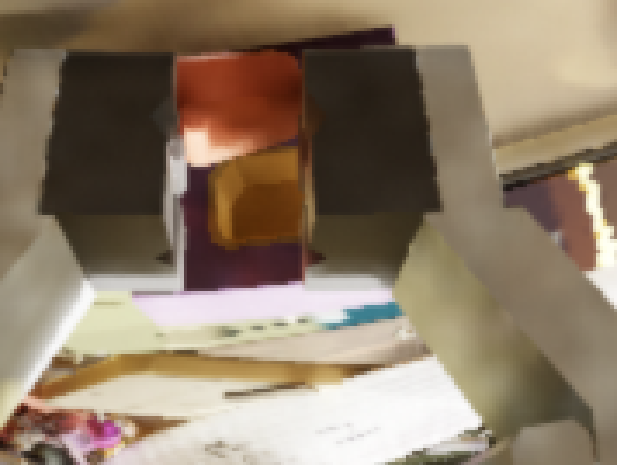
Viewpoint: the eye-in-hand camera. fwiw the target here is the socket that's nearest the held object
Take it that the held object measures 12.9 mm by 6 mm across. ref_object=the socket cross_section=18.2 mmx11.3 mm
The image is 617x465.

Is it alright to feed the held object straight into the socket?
Not yet. Swing the held object's tail end 5 degrees left and 5 degrees away from the camera, pivoting on its leading end. Twist it 13 degrees clockwise, as seen from its tail end. Move the held object 3 mm right. Then push it straight in.

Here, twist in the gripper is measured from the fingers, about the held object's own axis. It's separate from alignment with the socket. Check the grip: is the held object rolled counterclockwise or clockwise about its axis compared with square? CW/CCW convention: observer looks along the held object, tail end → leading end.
Counterclockwise
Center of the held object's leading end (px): [240, 133]
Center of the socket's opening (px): [291, 192]
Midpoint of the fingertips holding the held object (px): [240, 75]
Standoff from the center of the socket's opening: 17 mm
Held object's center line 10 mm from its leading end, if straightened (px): [220, 82]
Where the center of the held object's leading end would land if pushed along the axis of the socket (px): [267, 197]
